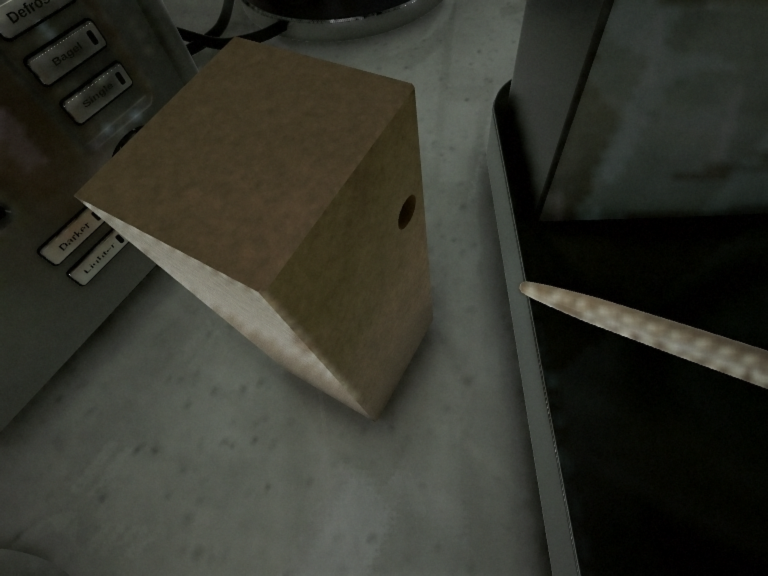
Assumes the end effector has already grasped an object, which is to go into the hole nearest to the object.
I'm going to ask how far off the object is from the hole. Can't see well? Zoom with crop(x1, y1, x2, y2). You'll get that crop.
crop(320, 60, 690, 430)
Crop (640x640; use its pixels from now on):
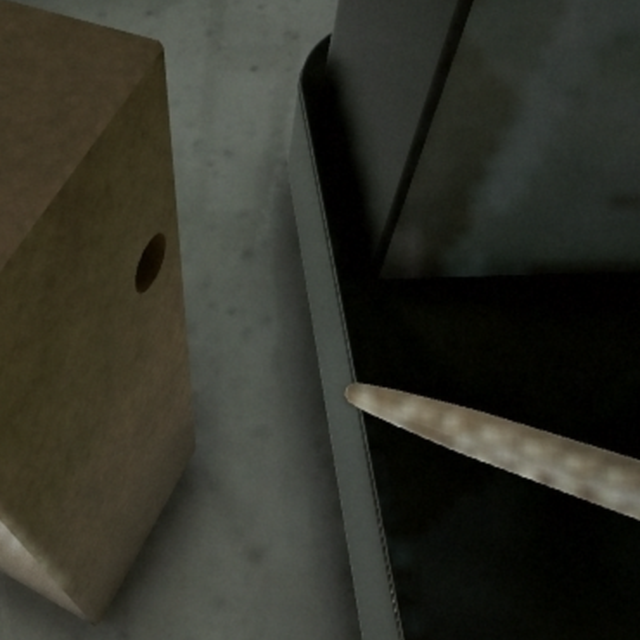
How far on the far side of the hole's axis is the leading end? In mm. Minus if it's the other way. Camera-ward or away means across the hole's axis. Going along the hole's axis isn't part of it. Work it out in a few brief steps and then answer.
Leading end at [348, 390], hole at [150, 263]
Gap along the axis ≈ 30.0 mm
Pushed straight in, it lands at [141, 306]
Its miss has a component of 7.3 px further from the camera
Scale that way ≈ 2.49 px/mm
Offset = 7.3 / 2.49 = 2.9 mm
Answer: 2.9
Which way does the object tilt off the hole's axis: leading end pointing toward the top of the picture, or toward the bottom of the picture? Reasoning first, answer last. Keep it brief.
Leading end at [348, 390]
20 mm back along its center line: [515, 447]
If it were straight, that would be at [511, 457]
The difference has a component of 11.6 px toward the top of the picture
At about 8.88 px/mm, that's 11.6 / 8.88 = 1.3 mm
Its back end leans asin(1.3 / 20) = 4° that way, so its leading end points toward the bottom of the picture
Answer: Down
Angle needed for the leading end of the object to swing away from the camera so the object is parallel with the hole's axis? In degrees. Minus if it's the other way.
-19
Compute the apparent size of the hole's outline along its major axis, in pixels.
65
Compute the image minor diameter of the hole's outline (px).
22
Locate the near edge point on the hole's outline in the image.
[140, 258]
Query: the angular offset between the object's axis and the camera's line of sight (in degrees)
68
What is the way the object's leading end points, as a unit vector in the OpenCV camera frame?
[-0.72, -0.32, 0.62]
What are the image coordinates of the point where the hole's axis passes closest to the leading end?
[366, 346]
